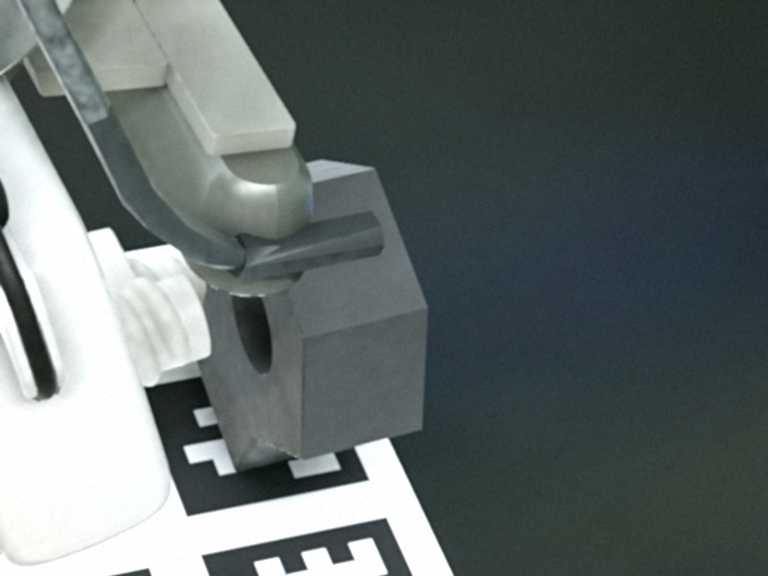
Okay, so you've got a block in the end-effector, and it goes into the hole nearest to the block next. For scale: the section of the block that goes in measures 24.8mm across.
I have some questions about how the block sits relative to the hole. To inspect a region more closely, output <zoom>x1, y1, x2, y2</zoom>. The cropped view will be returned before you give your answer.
<zoom>100, 200, 360, 460</zoom>
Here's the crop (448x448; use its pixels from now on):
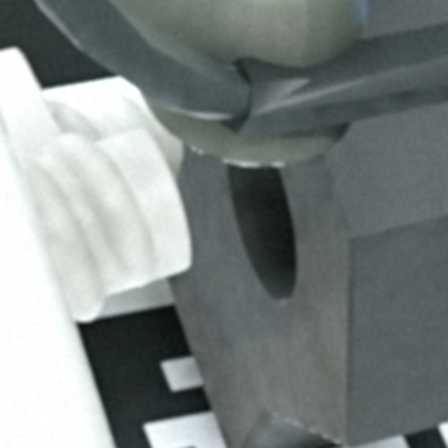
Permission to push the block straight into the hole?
No. Swing the block's tail end 4° up in the image and 4° towards the camera, pivoting on its leading end. Move the block 0.005 m down in the image. Then push it straight in.
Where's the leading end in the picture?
(165, 198)
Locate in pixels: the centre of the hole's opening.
(261, 209)
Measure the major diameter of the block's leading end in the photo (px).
148 px
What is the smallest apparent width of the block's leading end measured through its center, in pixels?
29 px
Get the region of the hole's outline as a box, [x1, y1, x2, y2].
[226, 116, 297, 302]
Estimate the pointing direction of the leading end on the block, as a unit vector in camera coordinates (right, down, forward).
[0.92, -0.30, 0.26]
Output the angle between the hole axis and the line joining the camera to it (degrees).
73°
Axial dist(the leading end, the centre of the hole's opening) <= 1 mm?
no
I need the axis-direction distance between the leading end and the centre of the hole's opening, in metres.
0.013 m
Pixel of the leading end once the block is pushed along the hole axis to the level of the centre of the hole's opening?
(254, 176)
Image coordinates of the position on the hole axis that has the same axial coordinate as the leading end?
(172, 230)
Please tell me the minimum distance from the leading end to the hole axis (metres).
0.005 m
